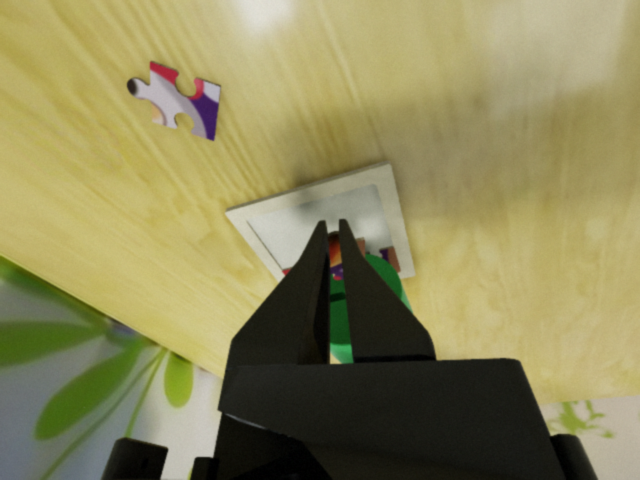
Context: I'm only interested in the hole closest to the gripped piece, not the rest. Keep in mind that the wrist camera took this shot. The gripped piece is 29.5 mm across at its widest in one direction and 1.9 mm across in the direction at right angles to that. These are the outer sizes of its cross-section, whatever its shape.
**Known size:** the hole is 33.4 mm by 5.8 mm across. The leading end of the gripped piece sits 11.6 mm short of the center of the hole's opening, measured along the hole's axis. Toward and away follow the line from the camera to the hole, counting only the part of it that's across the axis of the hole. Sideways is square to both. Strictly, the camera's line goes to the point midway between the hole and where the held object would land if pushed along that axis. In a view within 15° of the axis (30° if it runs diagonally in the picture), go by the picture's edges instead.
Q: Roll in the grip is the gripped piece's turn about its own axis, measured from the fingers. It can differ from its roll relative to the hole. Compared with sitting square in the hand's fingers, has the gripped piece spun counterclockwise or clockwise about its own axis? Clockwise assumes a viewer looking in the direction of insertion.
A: counterclockwise
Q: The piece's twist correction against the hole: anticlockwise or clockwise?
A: The twist correction is clockwise.
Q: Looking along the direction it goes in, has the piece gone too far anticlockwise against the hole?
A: Yes
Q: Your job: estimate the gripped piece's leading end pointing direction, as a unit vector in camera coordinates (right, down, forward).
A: [0.13, 0.54, 0.83]
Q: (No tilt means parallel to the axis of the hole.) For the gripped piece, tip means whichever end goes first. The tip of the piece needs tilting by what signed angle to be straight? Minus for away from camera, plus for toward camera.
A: +16°
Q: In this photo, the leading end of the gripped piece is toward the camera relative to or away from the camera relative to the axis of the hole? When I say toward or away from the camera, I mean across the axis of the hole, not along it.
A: away
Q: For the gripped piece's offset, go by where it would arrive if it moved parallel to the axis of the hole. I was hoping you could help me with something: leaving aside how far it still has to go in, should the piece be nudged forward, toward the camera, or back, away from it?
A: forward
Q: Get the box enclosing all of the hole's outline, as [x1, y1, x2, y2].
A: [324, 284, 375, 303]
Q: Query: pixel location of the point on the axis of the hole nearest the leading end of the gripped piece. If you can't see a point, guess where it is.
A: [342, 284]
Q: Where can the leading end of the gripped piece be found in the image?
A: [341, 278]
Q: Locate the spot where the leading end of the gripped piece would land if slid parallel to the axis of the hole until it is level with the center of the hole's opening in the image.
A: [347, 288]
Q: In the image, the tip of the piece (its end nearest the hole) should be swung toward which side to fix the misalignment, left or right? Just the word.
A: right
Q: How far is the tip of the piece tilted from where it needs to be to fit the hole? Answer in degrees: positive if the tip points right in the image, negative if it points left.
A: -10°
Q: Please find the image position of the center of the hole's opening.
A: [348, 294]
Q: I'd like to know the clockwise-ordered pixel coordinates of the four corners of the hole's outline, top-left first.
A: [324, 295], [374, 284], [375, 292], [324, 303]
